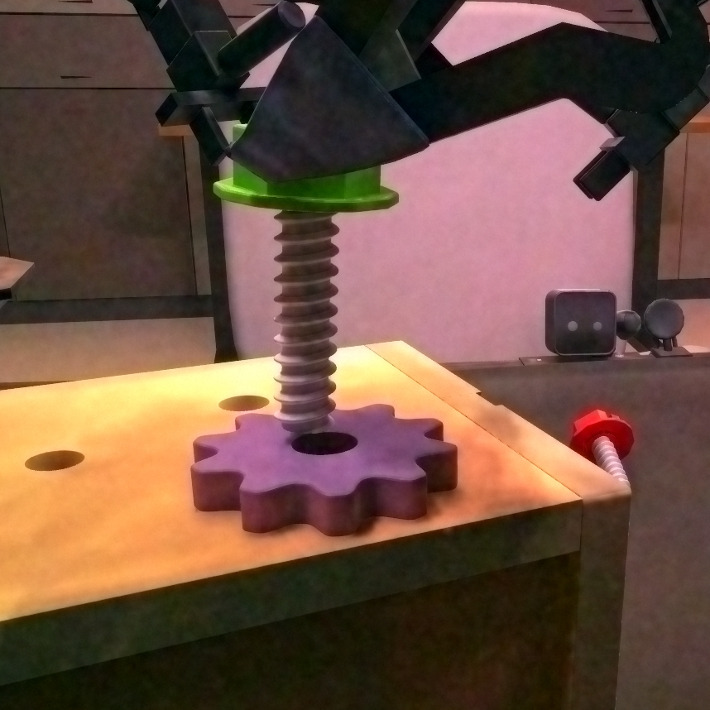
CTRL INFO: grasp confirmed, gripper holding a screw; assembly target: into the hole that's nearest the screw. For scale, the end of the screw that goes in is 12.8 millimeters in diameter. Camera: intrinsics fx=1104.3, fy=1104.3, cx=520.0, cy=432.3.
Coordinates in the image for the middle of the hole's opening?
(324, 442)
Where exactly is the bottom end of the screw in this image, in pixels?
(307, 425)
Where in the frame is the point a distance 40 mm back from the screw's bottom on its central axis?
(310, 231)
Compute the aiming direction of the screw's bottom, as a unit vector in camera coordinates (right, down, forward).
[-0.08, 0.94, 0.33]
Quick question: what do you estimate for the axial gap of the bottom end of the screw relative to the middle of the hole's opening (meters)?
0.003 m
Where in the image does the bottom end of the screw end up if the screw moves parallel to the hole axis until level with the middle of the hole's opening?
(308, 437)
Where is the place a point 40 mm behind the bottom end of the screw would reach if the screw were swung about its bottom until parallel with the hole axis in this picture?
(296, 232)
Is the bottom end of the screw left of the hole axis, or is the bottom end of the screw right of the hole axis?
left
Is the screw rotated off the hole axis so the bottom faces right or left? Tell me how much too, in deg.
left, 3.7°
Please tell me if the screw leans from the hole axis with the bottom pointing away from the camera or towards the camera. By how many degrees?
towards, 0.5°
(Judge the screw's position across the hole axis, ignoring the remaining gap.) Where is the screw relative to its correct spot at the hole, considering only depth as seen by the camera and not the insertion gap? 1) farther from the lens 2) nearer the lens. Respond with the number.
1
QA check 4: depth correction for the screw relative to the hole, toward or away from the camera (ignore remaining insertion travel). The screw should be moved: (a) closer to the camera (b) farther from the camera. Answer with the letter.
a
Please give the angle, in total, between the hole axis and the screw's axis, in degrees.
3.7°
